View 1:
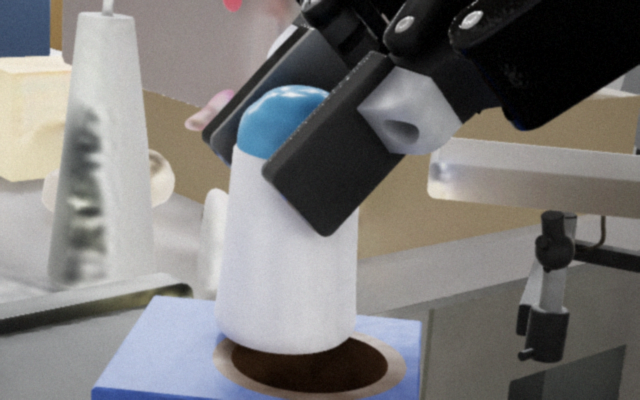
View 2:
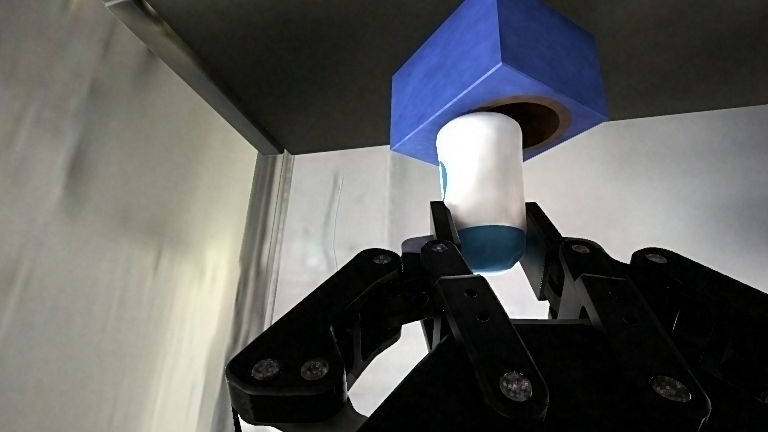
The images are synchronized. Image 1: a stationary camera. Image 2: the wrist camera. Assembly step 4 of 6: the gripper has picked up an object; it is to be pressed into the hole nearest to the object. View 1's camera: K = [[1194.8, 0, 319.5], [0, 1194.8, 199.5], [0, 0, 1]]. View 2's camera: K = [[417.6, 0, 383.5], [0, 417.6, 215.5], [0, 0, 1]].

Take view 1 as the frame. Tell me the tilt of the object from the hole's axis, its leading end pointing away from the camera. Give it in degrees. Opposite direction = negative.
1
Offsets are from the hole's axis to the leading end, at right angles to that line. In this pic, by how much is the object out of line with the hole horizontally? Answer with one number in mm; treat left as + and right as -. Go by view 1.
+6.5 mm
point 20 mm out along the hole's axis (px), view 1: (315, 278)
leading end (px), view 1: (284, 329)
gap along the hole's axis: 2.0 mm
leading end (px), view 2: (477, 132)
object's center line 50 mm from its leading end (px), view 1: (298, 130)
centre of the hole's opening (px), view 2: (512, 129)
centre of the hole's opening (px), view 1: (309, 359)
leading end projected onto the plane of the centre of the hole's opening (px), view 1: (283, 336)
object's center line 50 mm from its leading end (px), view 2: (486, 248)
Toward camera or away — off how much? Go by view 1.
12.8 mm away from the camera.
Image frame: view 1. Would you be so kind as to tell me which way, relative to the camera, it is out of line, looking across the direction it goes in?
Away from the camera
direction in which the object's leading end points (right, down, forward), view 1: [-0.08, 0.95, 0.29]
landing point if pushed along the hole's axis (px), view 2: (477, 128)
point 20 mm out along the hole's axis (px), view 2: (515, 172)
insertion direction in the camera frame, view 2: [0.04, -0.93, 0.35]
